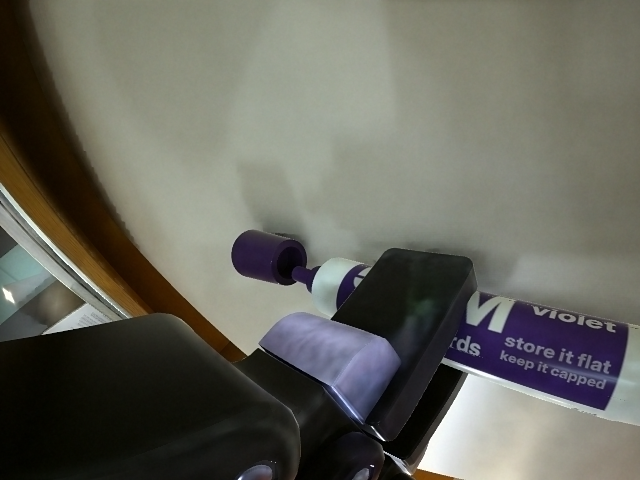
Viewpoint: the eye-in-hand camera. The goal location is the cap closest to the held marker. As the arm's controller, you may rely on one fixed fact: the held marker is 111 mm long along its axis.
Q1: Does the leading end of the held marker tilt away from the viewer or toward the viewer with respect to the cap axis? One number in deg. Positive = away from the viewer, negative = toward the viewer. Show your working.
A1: Leading end at (294, 272)
50 mm back along its center line: (426, 316)
If it were straight, that would be at (433, 307)
The difference has a component of 4.6 px toward the viewer
At about 1.66 px/mm, that's 4.6 / 1.66 = 2.8 mm
Its tail end leans asin(2.8 / 50) = 3° that way, so its leading end points away from the viewer
=> 3

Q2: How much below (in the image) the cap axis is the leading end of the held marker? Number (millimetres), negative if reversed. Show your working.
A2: Leading end at (294, 272), cap at (290, 262)
Gap along the axis ≈ 2.5 mm
Pushed straight in, it lands at (289, 270)
Its miss has a component of 7.8 px toward the bottom of the picture
Scale that way ≈ 2.96 px/mm
Offset = 7.8 / 2.96 = 2.6 mm
=> 2.6
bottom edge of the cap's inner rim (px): (286, 279)
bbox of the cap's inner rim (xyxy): [276, 246, 302, 279]
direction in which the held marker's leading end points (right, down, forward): [-0.65, -0.13, 0.75]
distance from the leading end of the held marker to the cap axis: 2.7 mm
